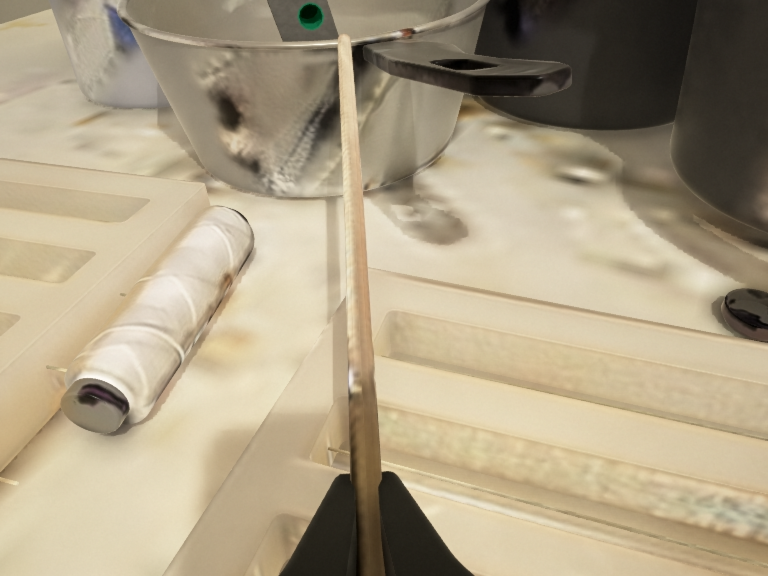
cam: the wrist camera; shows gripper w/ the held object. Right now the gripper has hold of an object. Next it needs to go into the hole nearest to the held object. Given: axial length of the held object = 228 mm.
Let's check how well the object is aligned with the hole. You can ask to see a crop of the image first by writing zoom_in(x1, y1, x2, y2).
zoom_in(280, 0, 380, 100)
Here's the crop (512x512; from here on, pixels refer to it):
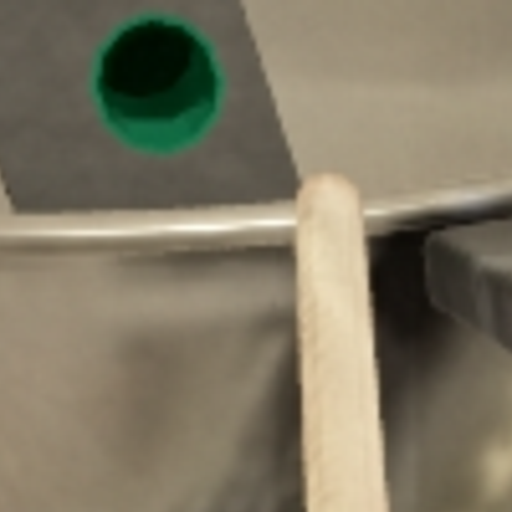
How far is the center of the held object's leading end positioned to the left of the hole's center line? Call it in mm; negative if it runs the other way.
-7.1
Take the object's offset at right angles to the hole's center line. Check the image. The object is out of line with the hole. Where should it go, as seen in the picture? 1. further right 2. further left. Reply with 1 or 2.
2
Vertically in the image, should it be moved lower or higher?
Lower
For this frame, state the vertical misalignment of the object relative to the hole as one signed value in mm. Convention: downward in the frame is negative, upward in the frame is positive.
+4.8 mm
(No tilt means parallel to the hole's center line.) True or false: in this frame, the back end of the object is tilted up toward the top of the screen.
False
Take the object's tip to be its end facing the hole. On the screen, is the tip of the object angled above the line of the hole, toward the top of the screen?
Yes
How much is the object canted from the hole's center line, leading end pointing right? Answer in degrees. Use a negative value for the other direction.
8
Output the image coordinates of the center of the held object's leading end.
[328, 203]
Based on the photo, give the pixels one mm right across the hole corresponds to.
10.9
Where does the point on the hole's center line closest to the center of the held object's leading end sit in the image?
[239, 273]
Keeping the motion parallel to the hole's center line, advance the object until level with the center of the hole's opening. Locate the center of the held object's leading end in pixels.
[232, 25]
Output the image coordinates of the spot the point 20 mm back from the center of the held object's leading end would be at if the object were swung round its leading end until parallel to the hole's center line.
[369, 281]
